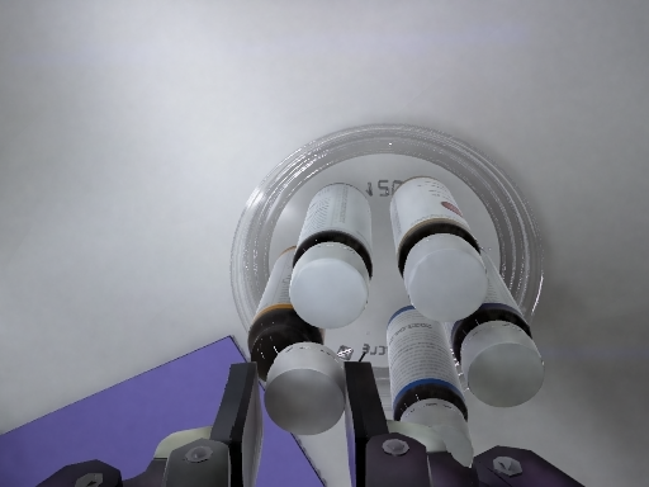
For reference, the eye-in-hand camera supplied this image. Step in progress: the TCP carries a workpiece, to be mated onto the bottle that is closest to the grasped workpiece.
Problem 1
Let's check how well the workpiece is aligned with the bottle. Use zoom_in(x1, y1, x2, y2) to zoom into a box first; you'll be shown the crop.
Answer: zoom_in(210, 240, 440, 470)
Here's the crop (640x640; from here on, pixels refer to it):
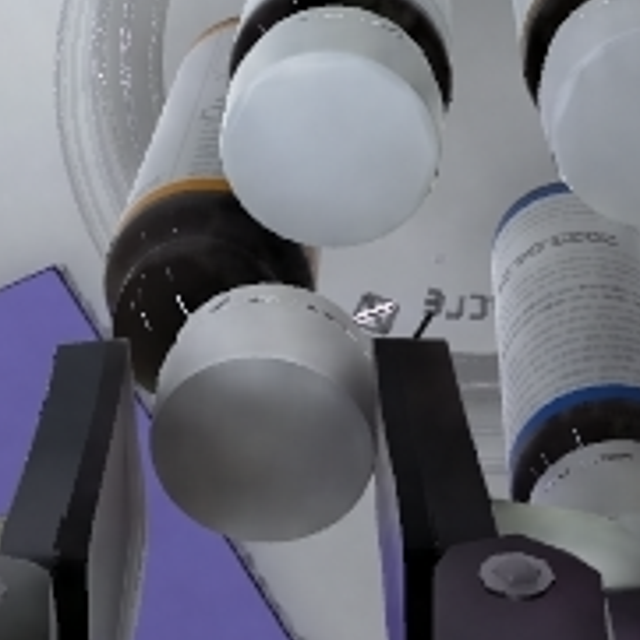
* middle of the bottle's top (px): [196, 335]
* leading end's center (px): [273, 371]
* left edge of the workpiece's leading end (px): [172, 351]
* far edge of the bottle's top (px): [182, 406]
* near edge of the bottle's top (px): [211, 262]
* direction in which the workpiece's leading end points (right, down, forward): [0.05, -0.36, 0.93]
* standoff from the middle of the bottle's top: 9 mm
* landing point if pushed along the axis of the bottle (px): [280, 325]

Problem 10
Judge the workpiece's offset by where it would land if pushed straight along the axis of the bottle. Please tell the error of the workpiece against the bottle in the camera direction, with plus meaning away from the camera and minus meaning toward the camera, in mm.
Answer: -3 mm

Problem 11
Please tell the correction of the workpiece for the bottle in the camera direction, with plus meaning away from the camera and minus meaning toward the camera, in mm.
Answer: +3 mm

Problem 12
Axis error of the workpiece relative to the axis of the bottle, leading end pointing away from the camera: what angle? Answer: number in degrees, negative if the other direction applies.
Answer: -1
